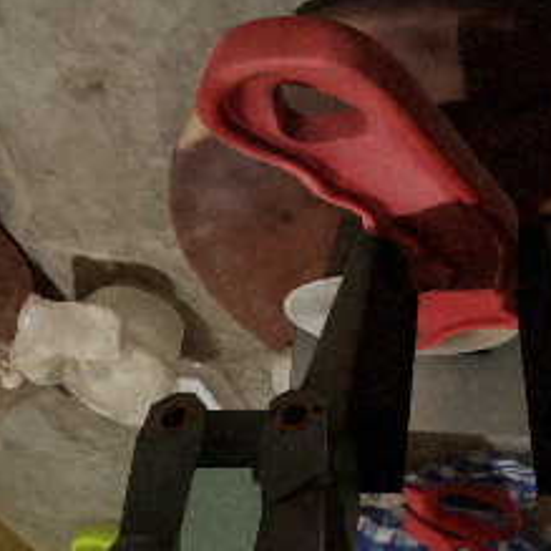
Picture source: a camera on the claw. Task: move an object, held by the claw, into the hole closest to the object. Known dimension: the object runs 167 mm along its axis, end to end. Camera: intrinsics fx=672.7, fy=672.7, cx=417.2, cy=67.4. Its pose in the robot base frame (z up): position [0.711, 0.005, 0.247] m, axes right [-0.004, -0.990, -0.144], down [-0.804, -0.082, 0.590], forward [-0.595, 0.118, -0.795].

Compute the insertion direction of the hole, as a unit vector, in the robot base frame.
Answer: [-0.86, 0.00, -0.51]

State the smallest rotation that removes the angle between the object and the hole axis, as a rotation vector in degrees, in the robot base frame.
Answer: [1, -15, -2]

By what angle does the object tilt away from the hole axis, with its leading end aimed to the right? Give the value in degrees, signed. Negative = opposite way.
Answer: 0

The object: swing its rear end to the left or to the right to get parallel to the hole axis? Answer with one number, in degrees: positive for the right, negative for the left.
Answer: 0

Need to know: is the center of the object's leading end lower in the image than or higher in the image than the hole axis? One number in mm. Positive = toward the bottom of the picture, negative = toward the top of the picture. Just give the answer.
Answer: 1.6

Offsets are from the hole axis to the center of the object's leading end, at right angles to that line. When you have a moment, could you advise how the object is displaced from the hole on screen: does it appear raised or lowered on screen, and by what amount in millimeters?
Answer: Lowered, 1.6 mm

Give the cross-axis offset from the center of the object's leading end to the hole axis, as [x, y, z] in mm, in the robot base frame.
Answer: [0.8, 1.4, -1.3]

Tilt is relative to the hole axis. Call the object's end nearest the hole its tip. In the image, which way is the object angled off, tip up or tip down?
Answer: Tip down

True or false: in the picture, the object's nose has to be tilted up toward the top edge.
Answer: True
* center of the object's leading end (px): (411, 353)
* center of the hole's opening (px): (409, 348)
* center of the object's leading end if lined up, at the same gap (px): (407, 348)
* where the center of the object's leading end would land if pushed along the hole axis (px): (412, 353)
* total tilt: 15°
